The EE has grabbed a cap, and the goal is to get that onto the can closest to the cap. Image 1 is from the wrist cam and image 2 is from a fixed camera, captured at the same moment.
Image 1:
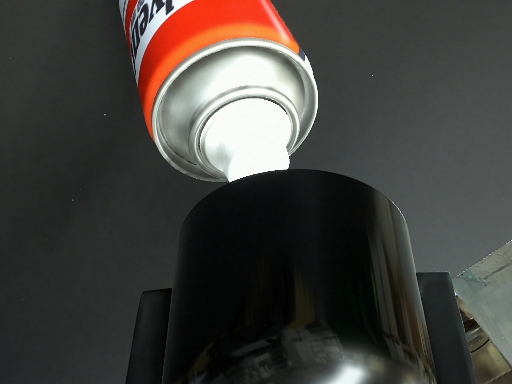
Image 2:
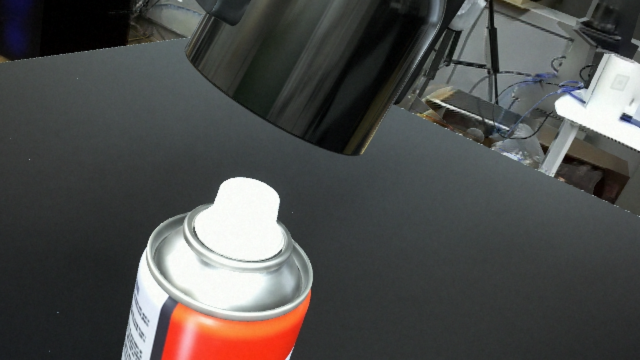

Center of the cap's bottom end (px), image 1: [292, 251]
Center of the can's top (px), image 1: [259, 170]
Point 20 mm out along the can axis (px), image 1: [281, 223]
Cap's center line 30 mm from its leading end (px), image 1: [297, 372]
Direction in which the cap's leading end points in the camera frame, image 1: [0.01, -0.72, 0.70]
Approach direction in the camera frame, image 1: [-0.27, -0.68, 0.69]
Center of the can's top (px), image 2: [250, 191]
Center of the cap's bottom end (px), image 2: [277, 99]
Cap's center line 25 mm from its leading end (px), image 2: [326, 14]
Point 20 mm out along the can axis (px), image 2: [268, 129]
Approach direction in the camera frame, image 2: [-0.28, 0.85, 0.44]
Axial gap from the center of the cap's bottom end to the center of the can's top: 28.9 mm
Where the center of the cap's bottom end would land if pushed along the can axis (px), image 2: [251, 192]
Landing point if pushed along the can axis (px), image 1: [258, 170]

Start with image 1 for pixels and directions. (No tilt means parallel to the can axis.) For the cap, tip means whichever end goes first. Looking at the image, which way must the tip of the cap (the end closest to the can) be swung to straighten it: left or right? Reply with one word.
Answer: left

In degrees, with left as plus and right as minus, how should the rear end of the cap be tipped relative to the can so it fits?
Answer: -15.6°

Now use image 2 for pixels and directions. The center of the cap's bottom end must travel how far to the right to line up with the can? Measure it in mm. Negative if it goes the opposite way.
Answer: -0.2
